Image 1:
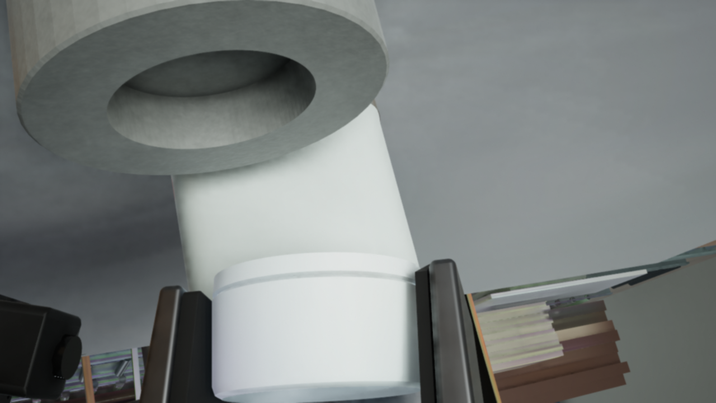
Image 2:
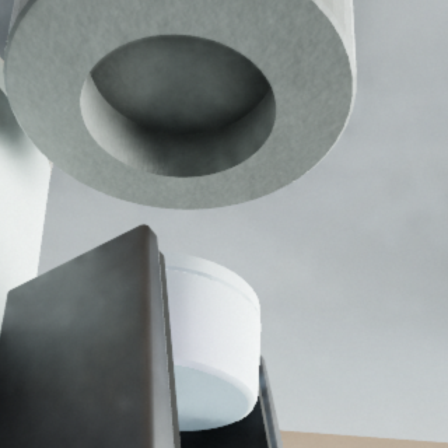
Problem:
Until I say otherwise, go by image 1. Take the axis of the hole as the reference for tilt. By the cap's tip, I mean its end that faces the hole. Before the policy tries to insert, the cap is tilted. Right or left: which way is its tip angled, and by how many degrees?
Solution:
Right, 10 degrees
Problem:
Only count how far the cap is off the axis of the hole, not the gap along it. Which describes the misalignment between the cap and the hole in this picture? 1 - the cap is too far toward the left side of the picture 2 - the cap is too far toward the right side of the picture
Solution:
2
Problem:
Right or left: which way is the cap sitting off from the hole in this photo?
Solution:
right
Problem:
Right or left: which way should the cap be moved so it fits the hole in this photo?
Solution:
left
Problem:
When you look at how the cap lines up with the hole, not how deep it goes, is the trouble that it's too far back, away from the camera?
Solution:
Yes
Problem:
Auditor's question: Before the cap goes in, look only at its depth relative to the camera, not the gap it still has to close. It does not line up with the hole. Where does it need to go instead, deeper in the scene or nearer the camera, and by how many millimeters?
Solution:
Nearer the camera, 3.2 mm
